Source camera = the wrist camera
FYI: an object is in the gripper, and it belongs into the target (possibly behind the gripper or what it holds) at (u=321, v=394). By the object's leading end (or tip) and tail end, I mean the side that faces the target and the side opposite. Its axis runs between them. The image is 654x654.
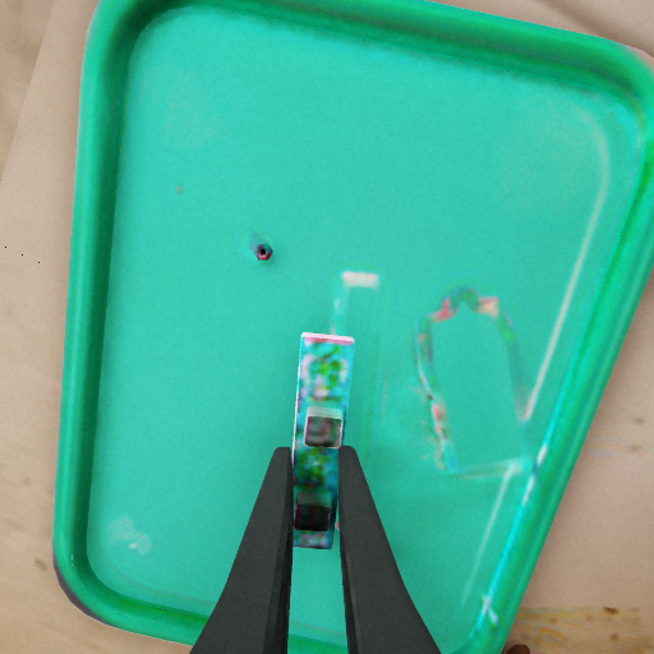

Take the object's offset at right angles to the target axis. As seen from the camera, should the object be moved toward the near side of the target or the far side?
near

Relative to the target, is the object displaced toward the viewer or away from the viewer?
Away from the viewer

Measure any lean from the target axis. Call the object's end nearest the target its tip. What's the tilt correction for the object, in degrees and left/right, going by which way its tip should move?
5° right

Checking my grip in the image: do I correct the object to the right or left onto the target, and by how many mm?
Left, 1 mm

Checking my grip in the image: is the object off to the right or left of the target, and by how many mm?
Right, 1 mm

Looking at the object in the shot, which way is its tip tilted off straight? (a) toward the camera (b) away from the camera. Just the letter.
a
